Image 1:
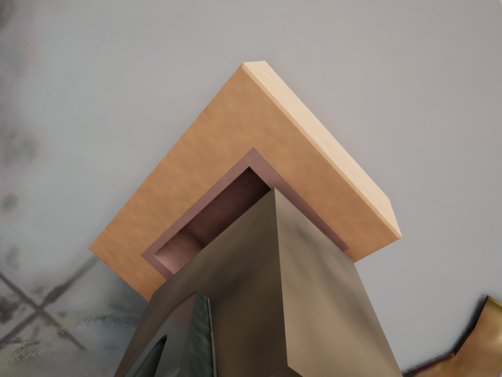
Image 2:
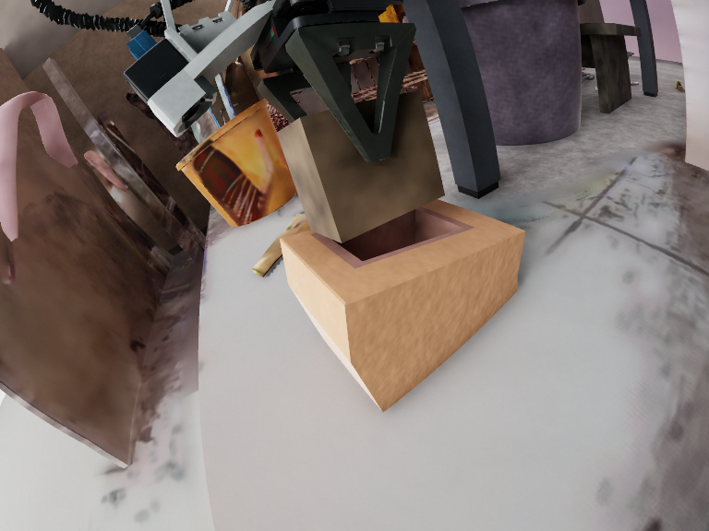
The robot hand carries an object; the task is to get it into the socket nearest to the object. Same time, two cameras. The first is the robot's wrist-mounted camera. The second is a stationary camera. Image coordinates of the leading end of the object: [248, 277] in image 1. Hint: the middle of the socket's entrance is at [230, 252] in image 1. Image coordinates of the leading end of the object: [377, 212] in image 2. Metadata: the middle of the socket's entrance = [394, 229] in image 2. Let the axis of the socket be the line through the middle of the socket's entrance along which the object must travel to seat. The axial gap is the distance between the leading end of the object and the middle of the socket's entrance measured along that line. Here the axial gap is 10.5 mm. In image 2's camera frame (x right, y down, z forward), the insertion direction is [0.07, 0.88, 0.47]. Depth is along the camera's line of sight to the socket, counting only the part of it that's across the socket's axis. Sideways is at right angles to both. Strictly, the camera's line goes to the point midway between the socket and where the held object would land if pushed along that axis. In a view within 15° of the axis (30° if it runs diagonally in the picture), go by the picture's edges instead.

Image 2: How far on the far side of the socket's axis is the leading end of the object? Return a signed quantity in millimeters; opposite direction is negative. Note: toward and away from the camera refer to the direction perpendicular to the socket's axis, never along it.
6.2
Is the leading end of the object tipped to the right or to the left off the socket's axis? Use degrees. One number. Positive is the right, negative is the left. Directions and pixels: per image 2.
13
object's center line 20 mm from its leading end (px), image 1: [245, 313]
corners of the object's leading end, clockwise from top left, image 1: [153, 292], [274, 186], [352, 261], [229, 344]
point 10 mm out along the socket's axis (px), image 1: [223, 265]
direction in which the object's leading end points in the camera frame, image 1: [0.04, -0.42, 0.91]
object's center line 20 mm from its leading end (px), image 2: [368, 184]
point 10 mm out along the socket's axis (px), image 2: [394, 215]
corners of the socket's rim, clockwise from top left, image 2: [322, 233], [415, 209], [463, 227], [362, 261]
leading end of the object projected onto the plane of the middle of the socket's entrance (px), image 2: [377, 226]
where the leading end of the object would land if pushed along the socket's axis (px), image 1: [254, 262]
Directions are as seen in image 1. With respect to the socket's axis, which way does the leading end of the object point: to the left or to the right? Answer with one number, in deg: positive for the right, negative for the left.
-12
